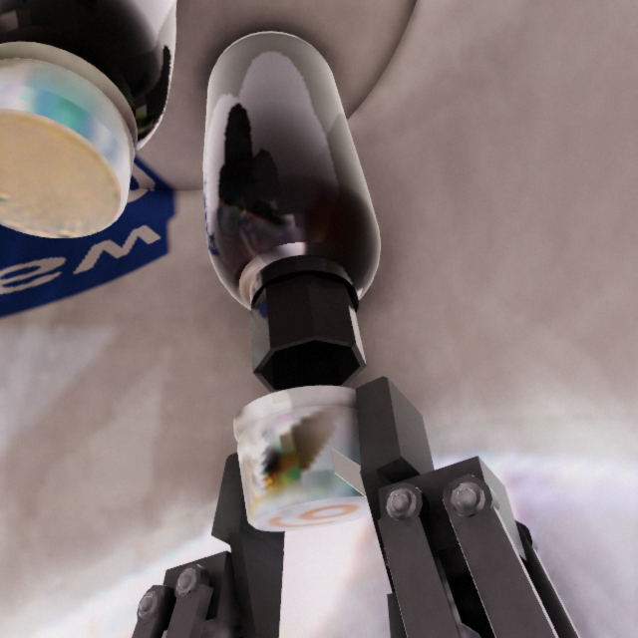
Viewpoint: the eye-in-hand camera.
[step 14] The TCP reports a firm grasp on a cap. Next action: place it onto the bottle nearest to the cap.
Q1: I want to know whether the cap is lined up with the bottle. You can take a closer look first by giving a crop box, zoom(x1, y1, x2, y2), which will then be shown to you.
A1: zoom(160, 270, 490, 600)
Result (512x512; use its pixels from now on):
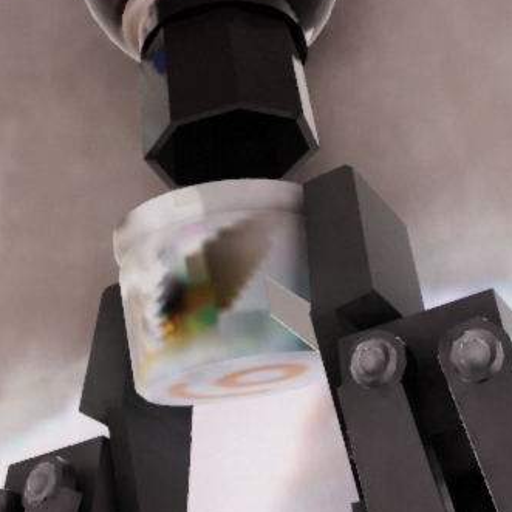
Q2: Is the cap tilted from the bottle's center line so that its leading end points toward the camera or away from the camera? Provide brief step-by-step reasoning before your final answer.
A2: If it were straight, the cap would be seen about 65° from end-on
It's seen about 68° from end-on
Its rear end leans 68 - 65 = 3° away from the camera, so its leading end points toward the camera
So: Toward
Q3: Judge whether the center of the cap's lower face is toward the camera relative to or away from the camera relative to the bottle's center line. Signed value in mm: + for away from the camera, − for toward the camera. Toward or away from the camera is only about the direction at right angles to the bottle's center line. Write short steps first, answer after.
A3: Leading end at [223, 226], bottle at [232, 153]
Gap along the axis ≈ 10.5 mm
Pushed straight on, it lands at [216, 163]
Its miss has a component of 6.9 px away from the camera
Scale that way ≈ 3.39 px/mm
Offset = 6.9 / 3.39 = 2.0 mm
So: +2.0
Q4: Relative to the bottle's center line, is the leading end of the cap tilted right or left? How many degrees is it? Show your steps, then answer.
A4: Leading end at [223, 226]
20 mm back along its center line: [247, 371]
If it were straight, that would be at [241, 370]
The difference has a component of 6.3 px right
At about 7.82 px/mm, that's 6.3 / 7.82 = 0.8 mm
Its rear end leans asin(0.8 / 20) = 2° that way, so its leading end points left
So: 2 degrees left
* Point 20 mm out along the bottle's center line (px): [249, 282]
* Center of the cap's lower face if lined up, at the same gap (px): [241, 218]
